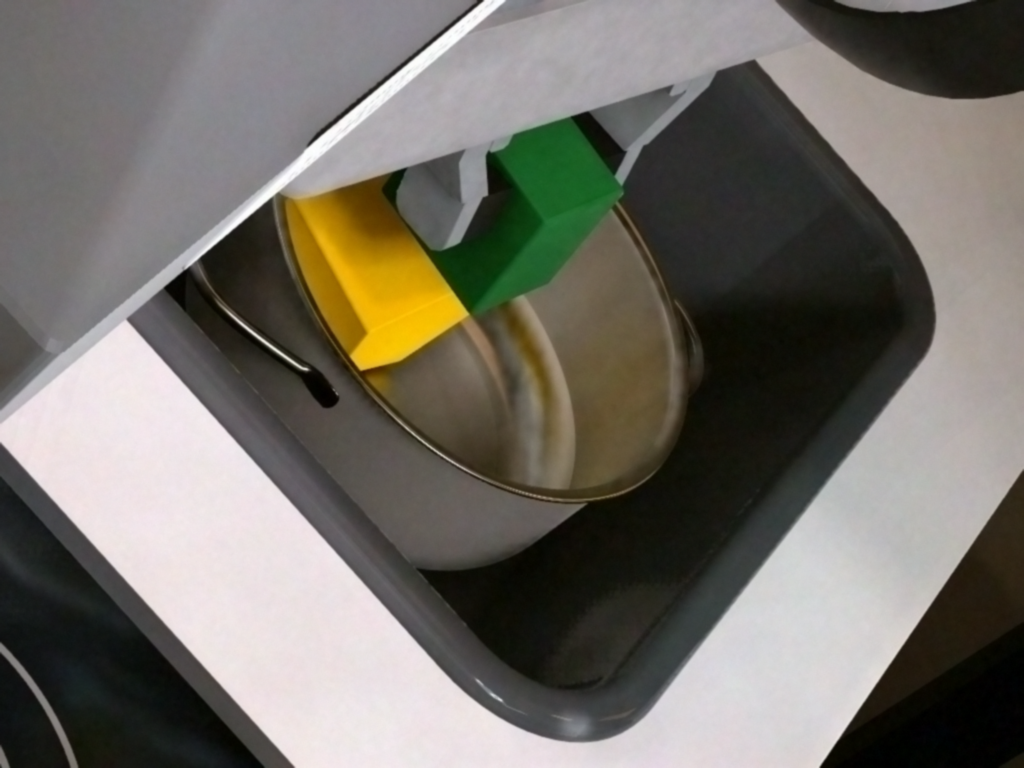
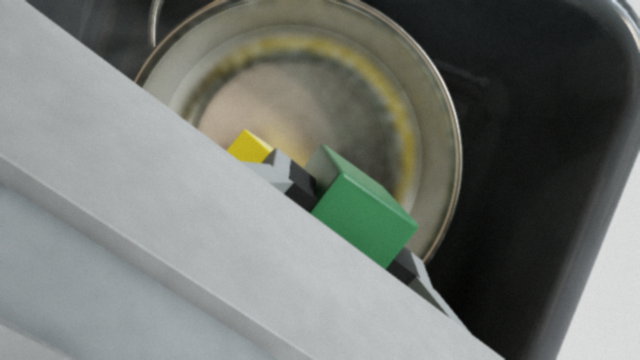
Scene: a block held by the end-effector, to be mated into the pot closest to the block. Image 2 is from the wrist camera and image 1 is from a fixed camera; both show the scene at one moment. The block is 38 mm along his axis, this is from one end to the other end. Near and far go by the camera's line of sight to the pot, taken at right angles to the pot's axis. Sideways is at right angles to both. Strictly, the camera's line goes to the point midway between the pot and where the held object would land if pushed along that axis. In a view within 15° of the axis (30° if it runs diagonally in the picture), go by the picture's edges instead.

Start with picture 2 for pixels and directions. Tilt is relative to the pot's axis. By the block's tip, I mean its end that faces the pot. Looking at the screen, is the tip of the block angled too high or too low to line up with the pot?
Too high
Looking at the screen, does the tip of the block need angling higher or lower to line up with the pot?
Lower
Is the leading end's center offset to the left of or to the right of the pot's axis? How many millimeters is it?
right, 9.4 mm
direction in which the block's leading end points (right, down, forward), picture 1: [-0.45, 0.52, 0.73]
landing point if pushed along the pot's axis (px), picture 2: (317, 205)
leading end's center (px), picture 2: (319, 210)
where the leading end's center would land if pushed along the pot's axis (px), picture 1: (433, 264)
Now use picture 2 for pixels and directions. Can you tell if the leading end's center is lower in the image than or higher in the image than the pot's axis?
lower
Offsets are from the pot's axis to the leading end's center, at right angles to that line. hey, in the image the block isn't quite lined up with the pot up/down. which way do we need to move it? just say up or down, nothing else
up
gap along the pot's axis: 12.0 mm
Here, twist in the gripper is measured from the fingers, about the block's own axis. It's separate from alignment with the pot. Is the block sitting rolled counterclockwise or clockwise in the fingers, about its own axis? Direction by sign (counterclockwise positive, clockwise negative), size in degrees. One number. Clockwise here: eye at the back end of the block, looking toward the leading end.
+3
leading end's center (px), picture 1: (464, 237)
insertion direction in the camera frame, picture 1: [-0.61, 0.49, 0.62]
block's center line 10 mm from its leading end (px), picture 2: (323, 220)
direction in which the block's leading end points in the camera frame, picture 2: [-0.13, -0.25, 0.96]
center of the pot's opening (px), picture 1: (488, 272)
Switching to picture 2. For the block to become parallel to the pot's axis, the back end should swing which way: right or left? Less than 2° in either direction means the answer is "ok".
left
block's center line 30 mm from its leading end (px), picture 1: (523, 162)
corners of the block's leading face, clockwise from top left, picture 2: (321, 141), (384, 187), (317, 273), (253, 233)
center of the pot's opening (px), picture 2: (290, 164)
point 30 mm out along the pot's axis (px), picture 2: (289, 170)
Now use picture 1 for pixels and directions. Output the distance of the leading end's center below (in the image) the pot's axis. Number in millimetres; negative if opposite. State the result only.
-9.8
